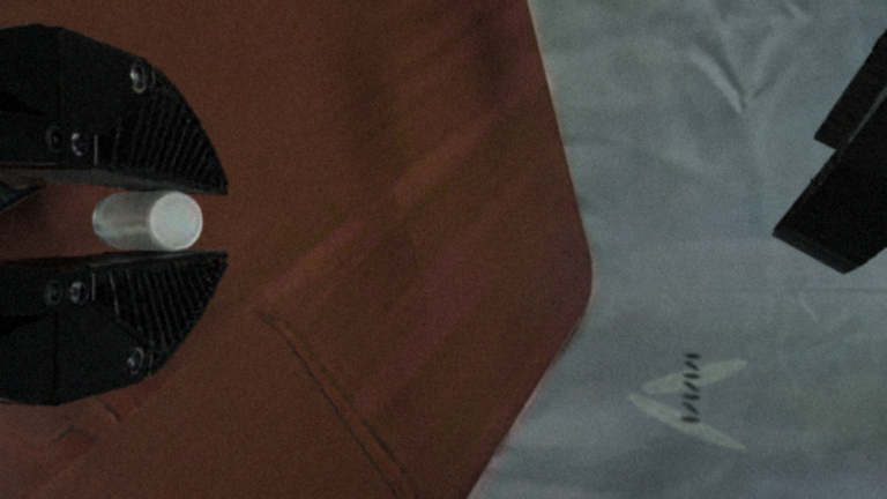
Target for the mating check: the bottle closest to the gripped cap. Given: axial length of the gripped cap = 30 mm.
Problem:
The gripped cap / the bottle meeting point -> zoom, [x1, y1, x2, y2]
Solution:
[0, 90, 260, 350]
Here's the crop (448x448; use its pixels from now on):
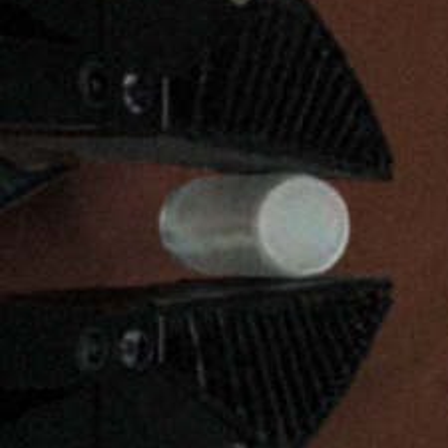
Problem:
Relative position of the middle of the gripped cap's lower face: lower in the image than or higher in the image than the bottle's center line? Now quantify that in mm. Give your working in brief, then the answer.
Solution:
Leading end at (209,225), bottle at (96,127)
Gap along the axis ≈ 15.6 mm
Pushed straight on, it lands at (162,225)
Its miss has a component of 101.8 px down in the image
Scale that way ≈ 5.92 px/mm
Offset = 101.8 / 5.92 = 17.2 mm
Answer: 17.2 mm lower
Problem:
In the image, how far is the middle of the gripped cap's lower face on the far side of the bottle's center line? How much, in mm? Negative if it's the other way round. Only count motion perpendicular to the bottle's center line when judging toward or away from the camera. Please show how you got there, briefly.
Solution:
Leading end at (209,225), bottle at (96,127)
Gap along the axis ≈ 15.6 mm
Pushed straight on, it lands at (162,225)
Its miss has a component of 54.8 px farther from the camera
Scale that way ≈ 6.03 px/mm
Offset = 54.8 / 6.03 = 9.1 mm
Answer: 9.1
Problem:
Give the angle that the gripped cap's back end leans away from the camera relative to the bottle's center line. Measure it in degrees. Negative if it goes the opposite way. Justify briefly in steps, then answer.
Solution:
If it were straight, the gripped cap would be seen about 28° from end-on
It's seen about 25° from end-on
Its back end leans 28 - 25 = 3° closer to the camera, so its leading end points farther from the camera
Answer: -3
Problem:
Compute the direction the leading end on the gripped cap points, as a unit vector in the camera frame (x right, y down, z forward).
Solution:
[-0.78, -0.03, 0.63]
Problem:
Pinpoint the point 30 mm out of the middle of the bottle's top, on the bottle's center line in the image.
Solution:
(189,117)
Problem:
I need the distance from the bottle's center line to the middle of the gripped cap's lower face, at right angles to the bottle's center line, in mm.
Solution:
19.5
